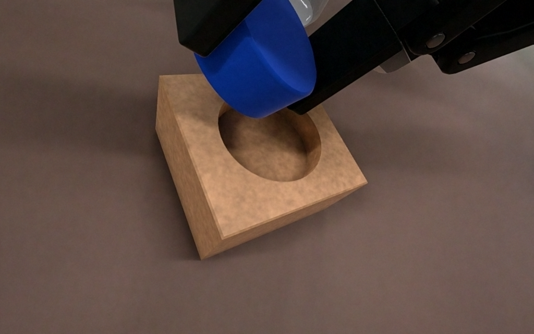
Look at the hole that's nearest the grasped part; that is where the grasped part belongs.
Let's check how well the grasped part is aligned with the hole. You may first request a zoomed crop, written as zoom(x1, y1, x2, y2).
zoom(20, 0, 320, 300)
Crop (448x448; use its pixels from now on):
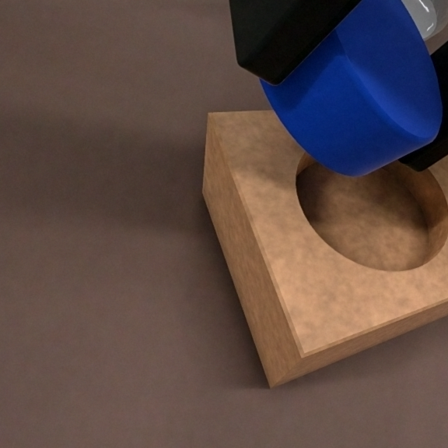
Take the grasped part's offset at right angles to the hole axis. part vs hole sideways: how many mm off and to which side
20.2 mm, left
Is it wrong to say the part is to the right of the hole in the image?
Yes
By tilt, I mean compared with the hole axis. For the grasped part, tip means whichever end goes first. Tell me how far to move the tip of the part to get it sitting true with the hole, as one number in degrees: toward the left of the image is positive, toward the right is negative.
-27°
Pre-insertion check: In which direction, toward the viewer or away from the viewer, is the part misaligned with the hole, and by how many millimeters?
Away from the viewer, 8.0 mm
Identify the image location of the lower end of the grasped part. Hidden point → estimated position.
(328, 91)
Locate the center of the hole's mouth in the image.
(377, 195)
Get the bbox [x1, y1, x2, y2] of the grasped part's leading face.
[252, 2, 383, 176]
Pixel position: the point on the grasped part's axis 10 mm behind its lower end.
(364, 66)
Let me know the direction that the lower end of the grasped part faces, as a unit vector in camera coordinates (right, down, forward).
[-0.76, 0.26, 0.59]
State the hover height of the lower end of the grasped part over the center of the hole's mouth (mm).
12.1
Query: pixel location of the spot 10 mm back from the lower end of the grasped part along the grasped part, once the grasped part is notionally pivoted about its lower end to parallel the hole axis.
(343, 51)
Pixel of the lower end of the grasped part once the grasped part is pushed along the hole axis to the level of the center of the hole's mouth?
(313, 131)
